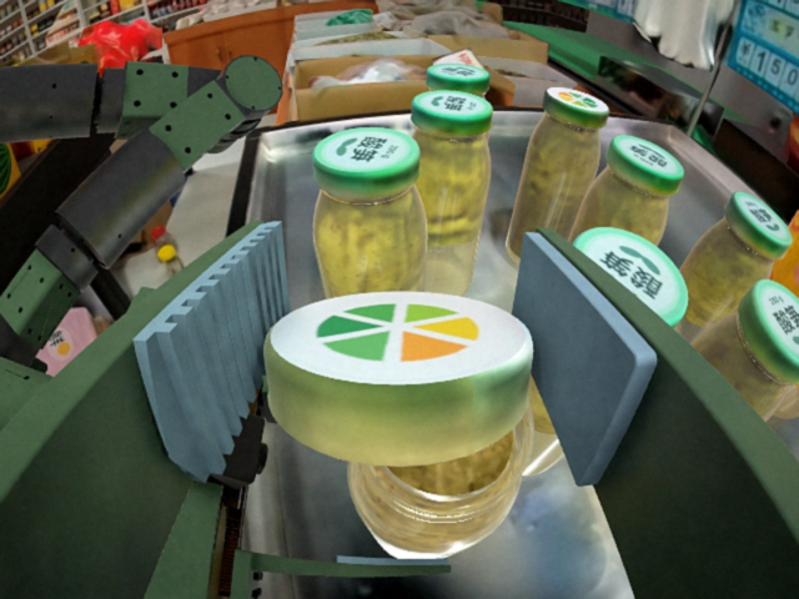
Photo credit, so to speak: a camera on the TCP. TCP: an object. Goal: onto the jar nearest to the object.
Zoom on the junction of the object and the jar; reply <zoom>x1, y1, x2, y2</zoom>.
<zoom>150, 179, 570, 599</zoom>
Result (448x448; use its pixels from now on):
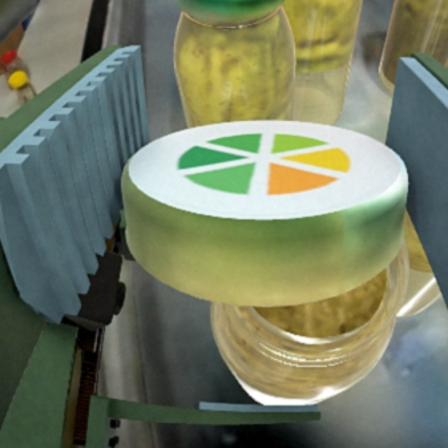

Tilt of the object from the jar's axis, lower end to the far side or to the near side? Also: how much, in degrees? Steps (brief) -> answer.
Lower end at (264, 218)
10 mm back along its center line: (264, 170)
If it were straight, that would be at (264, 191)
The difference has a component of 25.7 px to the far side
At about 4.77 px/mm, that's 25.7 / 4.77 = 5.4 mm
Its top leans asin(5.4 / 10) = 33° that way, so its lower end points to the near side
Answer: 33° to the near side

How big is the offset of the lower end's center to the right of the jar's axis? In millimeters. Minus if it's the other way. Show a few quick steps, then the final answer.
Lower end at (264, 218), jar at (318, 256)
Gap along the axis ≈ 18.7 mm
Pushed straight on, it lands at (265, 256)
Its miss has a component of 53.3 px left
Scale that way ≈ 4.35 px/mm
Offset = 53.3 / 4.35 = 12.3 mm
Answer: -12.3

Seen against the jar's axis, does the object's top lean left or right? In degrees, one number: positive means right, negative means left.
-5
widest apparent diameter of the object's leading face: 277 px
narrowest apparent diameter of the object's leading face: 140 px
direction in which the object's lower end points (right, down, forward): [0.01, 0.96, 0.28]
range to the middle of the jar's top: 9.6 cm
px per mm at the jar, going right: 4.3
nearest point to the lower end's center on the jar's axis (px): (329, 218)
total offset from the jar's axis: 12.4 mm
